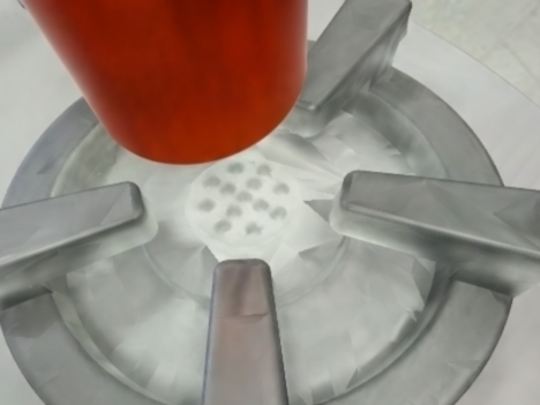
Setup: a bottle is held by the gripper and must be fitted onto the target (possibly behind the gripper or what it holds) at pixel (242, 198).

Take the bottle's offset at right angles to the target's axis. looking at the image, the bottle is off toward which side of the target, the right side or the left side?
the left side

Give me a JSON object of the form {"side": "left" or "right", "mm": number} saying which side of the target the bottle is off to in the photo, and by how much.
{"side": "left", "mm": 5}

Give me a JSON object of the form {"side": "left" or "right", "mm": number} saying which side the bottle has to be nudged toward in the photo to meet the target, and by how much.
{"side": "right", "mm": 5}

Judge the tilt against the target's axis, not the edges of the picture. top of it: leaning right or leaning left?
left

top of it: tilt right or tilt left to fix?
right

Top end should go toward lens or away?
away

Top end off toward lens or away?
toward
